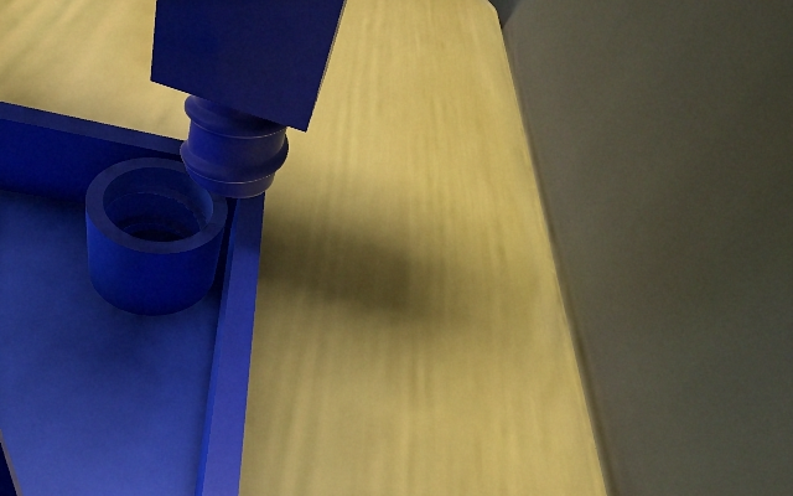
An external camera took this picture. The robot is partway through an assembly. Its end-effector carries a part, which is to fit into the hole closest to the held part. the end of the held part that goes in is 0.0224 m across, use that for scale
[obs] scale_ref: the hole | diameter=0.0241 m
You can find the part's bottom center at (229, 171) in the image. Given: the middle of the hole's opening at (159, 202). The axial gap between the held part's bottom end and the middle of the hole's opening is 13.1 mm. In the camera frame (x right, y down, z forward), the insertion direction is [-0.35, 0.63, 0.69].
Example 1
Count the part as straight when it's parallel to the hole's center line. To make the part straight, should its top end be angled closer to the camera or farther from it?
It should be angled closer to the camera.

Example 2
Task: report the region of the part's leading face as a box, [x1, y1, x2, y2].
[184, 145, 272, 199]

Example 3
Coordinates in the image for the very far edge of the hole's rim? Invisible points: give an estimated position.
(166, 168)

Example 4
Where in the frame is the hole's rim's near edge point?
(152, 241)

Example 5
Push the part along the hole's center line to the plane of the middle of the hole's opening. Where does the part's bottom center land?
(222, 209)

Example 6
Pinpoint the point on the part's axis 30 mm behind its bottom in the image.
(252, 52)

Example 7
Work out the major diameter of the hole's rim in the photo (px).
111 px

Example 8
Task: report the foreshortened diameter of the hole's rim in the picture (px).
74 px

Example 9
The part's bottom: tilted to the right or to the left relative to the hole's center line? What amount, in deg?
0°

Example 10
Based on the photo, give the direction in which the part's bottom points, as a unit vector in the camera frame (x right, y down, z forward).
[-0.34, 0.71, 0.61]

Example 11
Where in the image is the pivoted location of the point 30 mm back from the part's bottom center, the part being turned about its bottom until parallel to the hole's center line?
(251, 61)

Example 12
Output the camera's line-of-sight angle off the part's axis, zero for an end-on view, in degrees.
54°
